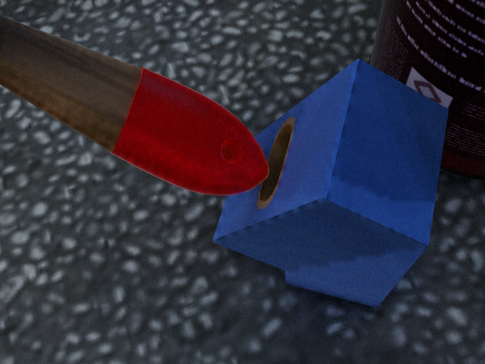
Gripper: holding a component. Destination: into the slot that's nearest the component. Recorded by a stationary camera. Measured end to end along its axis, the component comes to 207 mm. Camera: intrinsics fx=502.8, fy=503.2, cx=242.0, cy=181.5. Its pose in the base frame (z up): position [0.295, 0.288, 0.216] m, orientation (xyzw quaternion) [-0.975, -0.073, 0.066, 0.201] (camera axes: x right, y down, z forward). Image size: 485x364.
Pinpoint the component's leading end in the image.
x=265, y=175
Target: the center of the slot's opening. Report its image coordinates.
x=275, y=161
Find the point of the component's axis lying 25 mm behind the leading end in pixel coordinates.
x=197, y=143
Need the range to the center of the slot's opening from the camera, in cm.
15.7 cm
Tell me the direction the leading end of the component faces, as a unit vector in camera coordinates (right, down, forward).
[0.81, 0.37, 0.46]
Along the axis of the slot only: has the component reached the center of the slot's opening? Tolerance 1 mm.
yes
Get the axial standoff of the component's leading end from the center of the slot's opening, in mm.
0.8
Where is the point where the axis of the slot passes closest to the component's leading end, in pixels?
x=273, y=160
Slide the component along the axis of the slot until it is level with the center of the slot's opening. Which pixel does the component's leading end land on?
x=267, y=176
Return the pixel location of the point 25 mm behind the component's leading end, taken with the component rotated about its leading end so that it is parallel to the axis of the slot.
x=193, y=143
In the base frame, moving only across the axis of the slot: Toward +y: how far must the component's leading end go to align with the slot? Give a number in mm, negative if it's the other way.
4.0
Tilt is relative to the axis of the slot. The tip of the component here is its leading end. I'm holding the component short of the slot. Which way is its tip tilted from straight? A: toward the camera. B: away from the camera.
B
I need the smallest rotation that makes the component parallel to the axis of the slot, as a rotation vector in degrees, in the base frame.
[-3, -10, -3]
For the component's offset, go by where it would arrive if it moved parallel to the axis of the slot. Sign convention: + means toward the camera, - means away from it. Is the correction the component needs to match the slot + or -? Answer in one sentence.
The correction is +.
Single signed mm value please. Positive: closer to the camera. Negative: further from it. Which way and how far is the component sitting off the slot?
-1.5
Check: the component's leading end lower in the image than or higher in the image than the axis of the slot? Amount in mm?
5.3 mm lower
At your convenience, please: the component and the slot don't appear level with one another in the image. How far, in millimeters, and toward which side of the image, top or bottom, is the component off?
Toward the bottom, 5.3 mm
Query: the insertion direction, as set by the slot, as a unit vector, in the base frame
[0.86, -0.09, -0.50]
